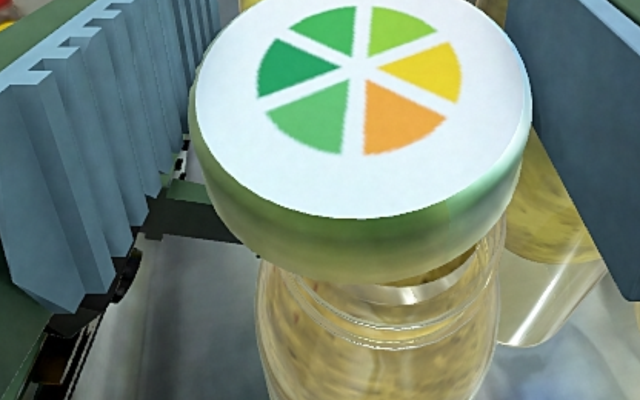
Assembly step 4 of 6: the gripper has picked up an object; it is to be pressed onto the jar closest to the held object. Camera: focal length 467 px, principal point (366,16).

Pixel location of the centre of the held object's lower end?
(361,119)

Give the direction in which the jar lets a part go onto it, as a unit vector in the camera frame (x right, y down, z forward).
[-0.06, 0.80, 0.60]

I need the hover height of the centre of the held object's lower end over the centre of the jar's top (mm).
19.3 mm

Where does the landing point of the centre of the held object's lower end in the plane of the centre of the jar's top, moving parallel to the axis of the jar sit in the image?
(356,185)

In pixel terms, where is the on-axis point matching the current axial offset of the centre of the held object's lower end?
(402,115)

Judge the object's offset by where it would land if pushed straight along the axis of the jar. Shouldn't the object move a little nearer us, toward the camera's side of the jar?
No

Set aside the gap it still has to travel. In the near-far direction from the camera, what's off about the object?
It's too near the camera.

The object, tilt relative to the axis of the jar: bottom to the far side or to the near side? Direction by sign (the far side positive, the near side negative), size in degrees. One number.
3
